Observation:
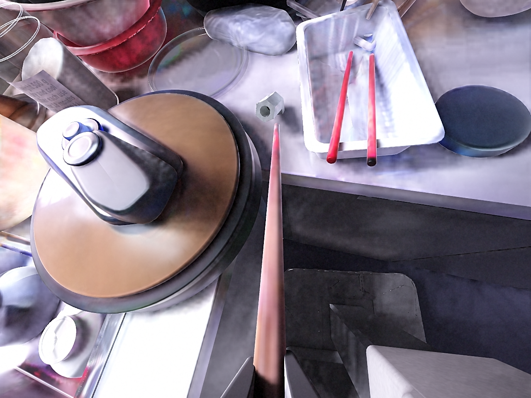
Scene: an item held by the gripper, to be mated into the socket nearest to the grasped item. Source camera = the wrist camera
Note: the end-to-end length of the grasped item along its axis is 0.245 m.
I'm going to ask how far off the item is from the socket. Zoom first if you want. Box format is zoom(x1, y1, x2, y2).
zoom(230, 90, 330, 190)
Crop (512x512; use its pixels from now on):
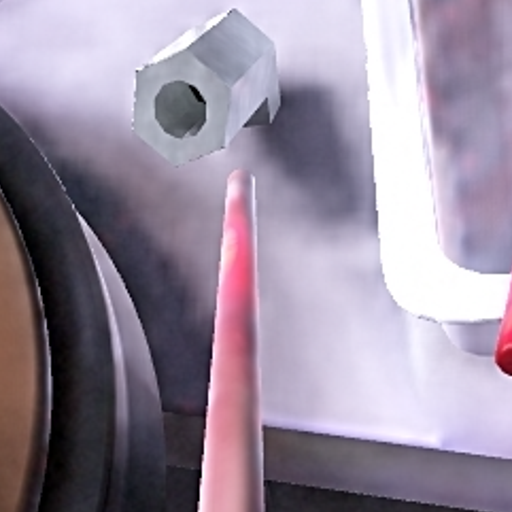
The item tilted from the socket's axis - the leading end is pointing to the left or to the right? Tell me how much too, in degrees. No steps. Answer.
left, 12°
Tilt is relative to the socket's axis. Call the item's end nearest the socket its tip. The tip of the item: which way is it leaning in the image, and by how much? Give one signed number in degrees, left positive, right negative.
12°
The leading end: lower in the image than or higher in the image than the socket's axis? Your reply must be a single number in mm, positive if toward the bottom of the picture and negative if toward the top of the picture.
14
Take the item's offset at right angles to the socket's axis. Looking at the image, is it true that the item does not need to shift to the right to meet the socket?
Yes
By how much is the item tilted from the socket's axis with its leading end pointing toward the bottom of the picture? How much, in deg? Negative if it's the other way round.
-1
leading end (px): (241, 181)
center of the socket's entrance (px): (180, 110)
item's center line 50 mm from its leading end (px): (238, 267)
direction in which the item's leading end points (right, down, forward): [0.05, -0.62, 0.78]
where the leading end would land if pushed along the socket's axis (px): (243, 177)
